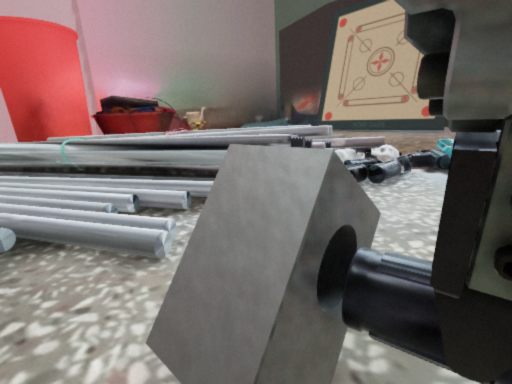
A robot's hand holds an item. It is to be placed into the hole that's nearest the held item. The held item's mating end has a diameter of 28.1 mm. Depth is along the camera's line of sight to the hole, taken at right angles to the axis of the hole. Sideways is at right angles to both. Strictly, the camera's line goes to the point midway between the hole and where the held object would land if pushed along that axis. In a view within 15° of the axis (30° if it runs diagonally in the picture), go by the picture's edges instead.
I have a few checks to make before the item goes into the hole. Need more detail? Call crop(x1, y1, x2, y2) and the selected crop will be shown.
crop(230, 164, 450, 384)
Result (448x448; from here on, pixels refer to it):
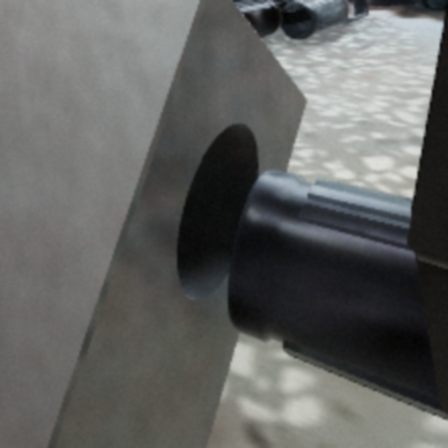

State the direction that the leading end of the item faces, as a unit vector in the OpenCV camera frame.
[-0.79, -0.11, 0.60]

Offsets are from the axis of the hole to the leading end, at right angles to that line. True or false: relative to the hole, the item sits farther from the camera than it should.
True

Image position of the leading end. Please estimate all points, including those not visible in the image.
[255, 247]

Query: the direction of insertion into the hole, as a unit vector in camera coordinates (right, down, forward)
[-0.74, -0.15, 0.66]

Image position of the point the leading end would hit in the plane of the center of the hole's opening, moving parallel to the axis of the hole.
[237, 240]

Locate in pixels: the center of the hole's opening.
[222, 210]

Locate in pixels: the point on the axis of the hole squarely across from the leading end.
[241, 217]

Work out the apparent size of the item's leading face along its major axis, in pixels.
165 px

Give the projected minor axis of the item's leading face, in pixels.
42 px

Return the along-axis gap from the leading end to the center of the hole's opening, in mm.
3 mm

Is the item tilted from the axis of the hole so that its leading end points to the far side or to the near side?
Near side

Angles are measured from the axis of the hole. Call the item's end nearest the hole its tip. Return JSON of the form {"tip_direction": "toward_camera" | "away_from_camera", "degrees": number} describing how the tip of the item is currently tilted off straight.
{"tip_direction": "toward_camera", "degrees": 3.6}

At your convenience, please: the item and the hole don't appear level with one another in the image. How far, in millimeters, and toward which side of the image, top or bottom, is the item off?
Toward the bottom, 4 mm

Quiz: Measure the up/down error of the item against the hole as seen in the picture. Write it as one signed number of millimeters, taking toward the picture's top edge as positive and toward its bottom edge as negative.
-4 mm

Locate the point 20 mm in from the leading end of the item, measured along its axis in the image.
[391, 290]
